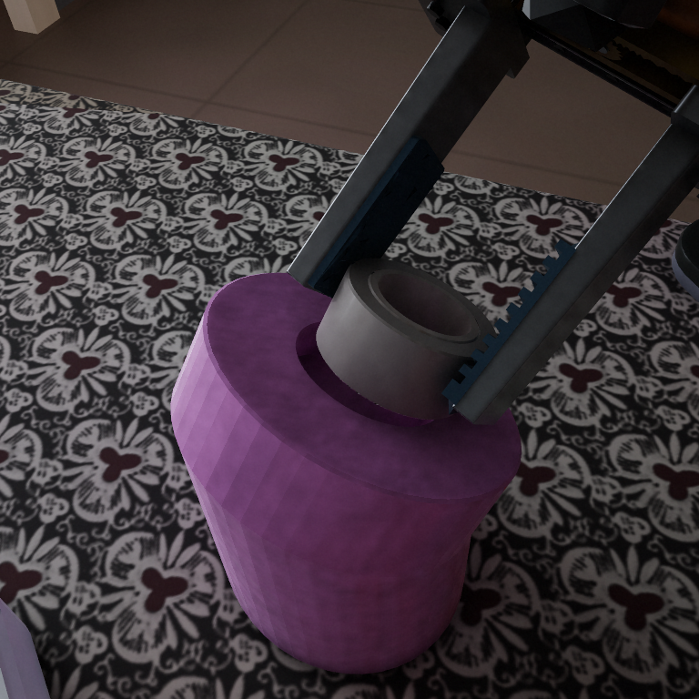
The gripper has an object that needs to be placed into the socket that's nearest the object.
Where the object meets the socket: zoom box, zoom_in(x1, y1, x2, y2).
zoom_in(180, 240, 530, 590)
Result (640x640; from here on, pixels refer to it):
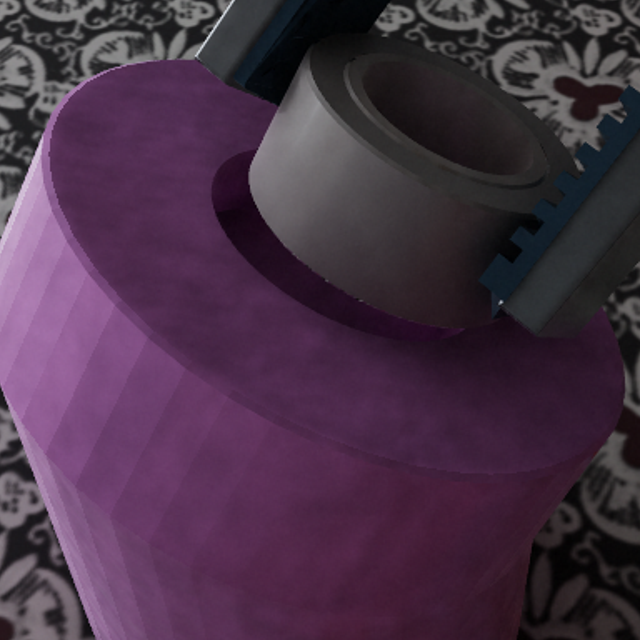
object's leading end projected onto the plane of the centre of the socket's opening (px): (368, 255)
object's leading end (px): (383, 229)

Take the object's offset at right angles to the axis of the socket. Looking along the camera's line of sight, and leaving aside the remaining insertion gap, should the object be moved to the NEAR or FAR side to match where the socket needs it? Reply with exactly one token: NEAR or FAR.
FAR

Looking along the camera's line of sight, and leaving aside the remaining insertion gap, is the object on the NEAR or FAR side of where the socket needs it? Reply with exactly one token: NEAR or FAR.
NEAR
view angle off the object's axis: 62.1°
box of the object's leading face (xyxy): [247, 140, 514, 331]

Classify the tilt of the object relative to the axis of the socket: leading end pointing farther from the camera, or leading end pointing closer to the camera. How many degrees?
closer, 0.4°

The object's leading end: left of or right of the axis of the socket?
right
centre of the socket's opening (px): (348, 238)
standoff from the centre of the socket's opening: 4.6 mm
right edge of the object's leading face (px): (513, 303)
